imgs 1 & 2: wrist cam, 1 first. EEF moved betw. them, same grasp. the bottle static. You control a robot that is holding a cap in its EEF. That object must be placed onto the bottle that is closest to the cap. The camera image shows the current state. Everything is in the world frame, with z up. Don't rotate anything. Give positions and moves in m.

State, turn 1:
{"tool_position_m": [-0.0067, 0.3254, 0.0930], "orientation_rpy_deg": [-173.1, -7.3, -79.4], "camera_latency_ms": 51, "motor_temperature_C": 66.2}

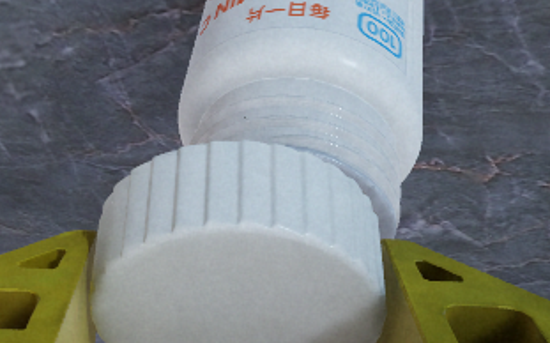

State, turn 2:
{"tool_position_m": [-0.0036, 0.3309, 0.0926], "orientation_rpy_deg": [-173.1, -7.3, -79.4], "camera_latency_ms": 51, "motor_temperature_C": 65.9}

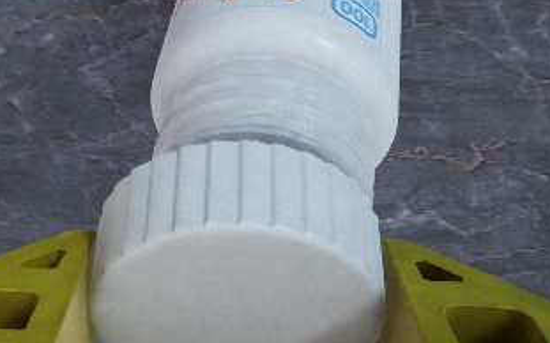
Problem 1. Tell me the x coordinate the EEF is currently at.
-0.0036 m
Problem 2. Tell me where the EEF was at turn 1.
[-0.0067, 0.3254, 0.0930]
